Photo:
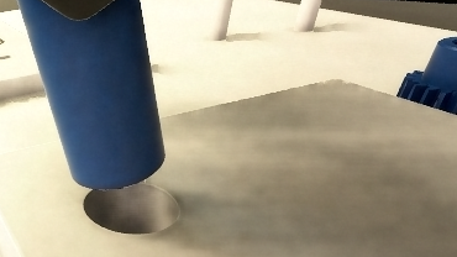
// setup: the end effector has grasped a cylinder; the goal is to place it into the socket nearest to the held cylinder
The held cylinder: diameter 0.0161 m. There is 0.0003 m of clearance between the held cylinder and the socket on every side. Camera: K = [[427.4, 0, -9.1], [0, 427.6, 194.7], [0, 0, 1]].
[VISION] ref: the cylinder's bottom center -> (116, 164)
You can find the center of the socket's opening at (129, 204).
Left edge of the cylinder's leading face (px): (71, 170)
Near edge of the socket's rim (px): (128, 233)
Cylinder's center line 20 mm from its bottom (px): (90, 55)
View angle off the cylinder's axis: 58°
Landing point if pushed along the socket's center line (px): (113, 206)
